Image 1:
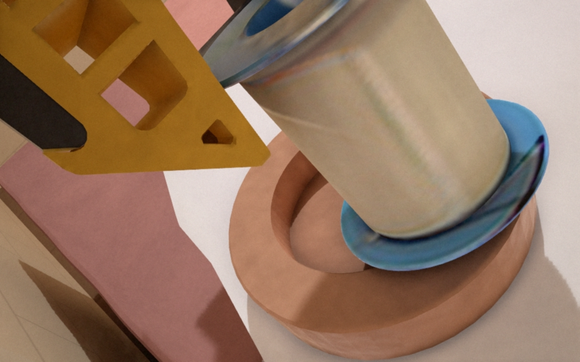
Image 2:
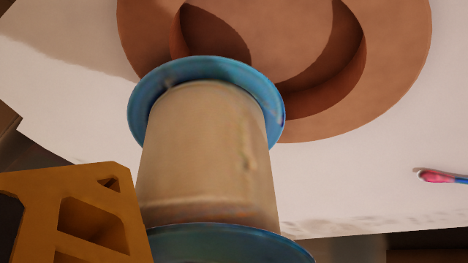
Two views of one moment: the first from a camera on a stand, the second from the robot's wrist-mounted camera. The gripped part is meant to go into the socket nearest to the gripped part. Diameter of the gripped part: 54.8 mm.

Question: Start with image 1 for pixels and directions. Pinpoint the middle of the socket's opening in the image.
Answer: [357, 182]
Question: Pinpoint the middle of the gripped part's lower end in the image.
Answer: [433, 179]
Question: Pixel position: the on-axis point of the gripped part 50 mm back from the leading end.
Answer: [315, 22]
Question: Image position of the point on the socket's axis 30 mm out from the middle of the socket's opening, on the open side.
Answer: [316, 115]
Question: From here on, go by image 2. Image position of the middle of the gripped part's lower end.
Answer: [207, 121]
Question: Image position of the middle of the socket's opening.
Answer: [263, 62]
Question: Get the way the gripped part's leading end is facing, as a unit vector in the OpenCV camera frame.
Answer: [-0.04, -0.70, 0.71]
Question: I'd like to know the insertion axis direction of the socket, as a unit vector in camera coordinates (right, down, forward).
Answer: [0.16, -0.81, 0.56]
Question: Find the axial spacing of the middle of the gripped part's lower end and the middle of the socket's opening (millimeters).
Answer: 10.0 mm
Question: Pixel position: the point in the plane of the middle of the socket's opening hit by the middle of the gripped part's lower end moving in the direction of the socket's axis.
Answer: [212, 99]
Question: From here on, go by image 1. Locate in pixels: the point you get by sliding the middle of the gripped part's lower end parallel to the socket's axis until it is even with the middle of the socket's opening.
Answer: [443, 202]
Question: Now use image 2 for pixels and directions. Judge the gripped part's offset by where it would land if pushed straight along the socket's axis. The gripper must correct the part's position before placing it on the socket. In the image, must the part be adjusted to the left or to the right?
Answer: To the right
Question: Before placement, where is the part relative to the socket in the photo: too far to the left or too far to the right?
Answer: It's too far to the left.
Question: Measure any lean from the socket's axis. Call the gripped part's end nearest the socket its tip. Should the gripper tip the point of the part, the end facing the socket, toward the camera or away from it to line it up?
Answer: Toward the camera
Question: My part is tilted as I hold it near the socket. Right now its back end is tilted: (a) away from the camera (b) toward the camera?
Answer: b
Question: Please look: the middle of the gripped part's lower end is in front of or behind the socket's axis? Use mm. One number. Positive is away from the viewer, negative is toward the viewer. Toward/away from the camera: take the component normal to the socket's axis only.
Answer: 23.6
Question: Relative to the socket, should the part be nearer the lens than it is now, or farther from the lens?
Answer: Nearer
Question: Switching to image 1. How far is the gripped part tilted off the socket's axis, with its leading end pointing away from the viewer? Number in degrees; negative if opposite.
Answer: -13
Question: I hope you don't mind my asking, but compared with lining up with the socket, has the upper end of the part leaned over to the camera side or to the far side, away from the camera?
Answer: Far side
